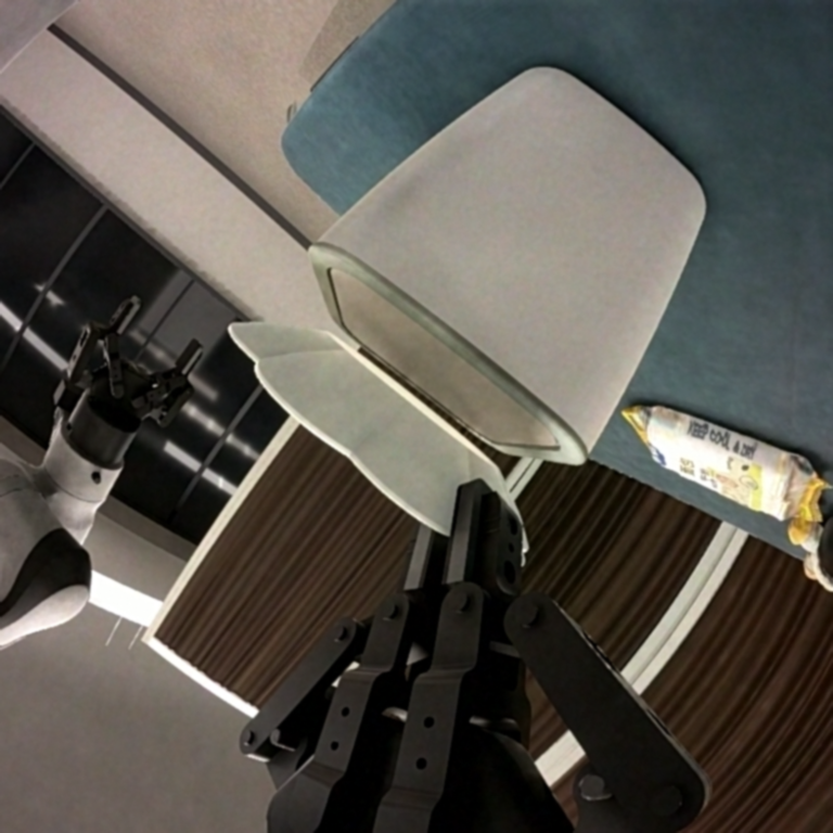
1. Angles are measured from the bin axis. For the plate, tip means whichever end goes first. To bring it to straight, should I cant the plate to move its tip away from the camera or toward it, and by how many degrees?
Tip away from the camera, 9°
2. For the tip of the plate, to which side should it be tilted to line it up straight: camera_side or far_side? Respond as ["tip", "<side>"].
["tip", "far_side"]
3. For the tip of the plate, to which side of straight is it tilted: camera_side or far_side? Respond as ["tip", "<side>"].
["tip", "camera_side"]
